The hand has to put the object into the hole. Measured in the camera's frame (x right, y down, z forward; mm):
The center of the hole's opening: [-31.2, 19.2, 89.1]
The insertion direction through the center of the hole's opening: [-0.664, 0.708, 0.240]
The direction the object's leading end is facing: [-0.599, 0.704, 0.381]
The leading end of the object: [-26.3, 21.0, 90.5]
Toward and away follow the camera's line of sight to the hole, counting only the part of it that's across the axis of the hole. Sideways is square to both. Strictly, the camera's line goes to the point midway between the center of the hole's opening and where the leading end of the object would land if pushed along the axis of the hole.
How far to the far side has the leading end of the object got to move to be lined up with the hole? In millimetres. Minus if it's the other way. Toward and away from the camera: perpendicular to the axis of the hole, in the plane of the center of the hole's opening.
-1.5
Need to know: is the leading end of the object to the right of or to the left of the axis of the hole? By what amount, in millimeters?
5.0 mm right
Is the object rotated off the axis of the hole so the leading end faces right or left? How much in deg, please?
3° right
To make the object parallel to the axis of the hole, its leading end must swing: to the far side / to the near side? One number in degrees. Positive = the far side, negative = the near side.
-8
